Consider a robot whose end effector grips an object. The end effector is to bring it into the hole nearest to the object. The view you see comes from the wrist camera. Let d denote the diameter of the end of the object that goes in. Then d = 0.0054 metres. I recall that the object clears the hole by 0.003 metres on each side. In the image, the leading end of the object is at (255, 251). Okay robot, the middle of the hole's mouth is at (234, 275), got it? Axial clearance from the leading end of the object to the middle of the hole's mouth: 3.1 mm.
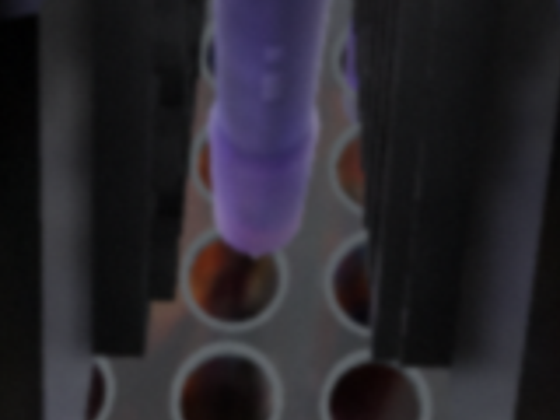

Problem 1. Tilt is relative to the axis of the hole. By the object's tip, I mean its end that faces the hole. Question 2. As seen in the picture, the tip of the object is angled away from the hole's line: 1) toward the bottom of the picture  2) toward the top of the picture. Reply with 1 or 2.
1

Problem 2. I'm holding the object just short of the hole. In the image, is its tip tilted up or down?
Down

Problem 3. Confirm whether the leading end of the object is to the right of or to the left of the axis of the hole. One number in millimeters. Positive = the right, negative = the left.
3

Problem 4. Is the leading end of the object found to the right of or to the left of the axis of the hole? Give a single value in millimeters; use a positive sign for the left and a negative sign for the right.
-3

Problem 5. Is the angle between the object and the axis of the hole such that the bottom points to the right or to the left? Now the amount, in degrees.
0 degrees

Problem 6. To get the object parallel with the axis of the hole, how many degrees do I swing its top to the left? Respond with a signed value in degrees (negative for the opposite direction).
0

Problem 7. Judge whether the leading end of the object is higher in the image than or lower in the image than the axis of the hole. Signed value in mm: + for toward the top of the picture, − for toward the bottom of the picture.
2

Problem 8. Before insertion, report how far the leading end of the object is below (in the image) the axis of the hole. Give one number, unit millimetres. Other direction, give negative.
-2

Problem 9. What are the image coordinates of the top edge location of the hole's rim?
(235, 230)

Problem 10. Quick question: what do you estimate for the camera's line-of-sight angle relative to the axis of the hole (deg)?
14

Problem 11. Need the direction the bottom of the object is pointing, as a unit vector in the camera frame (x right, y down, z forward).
[-0.06, 0.52, 0.85]

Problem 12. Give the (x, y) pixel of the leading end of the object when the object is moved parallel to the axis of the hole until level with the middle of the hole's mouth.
(255, 258)

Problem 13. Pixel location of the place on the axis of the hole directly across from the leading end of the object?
(234, 269)

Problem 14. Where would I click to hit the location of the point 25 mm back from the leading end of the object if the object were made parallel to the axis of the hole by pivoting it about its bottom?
(258, 194)
